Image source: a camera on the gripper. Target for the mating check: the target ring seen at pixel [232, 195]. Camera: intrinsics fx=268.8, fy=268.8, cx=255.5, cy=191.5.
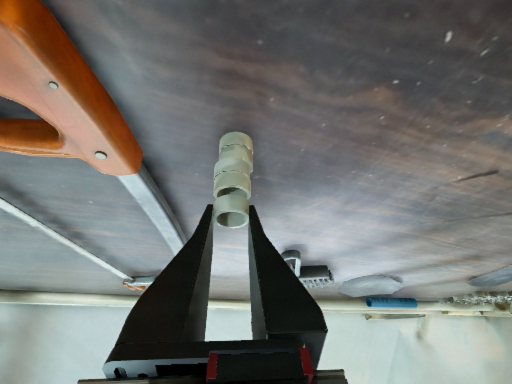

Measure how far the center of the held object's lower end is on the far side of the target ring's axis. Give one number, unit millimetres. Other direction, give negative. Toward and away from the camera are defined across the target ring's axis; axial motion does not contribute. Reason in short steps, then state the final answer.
Leading end at [231, 204], target ring at [232, 195]
Gap along the axis ≈ 1.3 mm
Pushed straight on, it lands at [231, 202]
Its miss has a component of 6.8 px farther from the camera
Scale that way ≈ 0.9 px/mm
Offset = 6.8 / 0.9 = 7.6 mm
Final answer: 7.6
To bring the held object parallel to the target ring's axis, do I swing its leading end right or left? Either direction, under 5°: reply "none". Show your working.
Leading end at [231, 204]
10 mm back along its center line: [231, 219]
If it were straight, that would be at [231, 219]
The difference has a component of 0.1 px left
At about 1.77 px/mm, that's 0.1 / 1.77 = 0.1 mm
Its tail end leans asin(0.1 / 10) = 1° that way, so its leading end points right
Final answer: none
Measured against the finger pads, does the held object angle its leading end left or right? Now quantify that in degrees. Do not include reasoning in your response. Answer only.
0°
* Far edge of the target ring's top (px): [232, 205]
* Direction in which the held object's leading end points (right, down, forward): [-0.03, -0.81, 0.58]
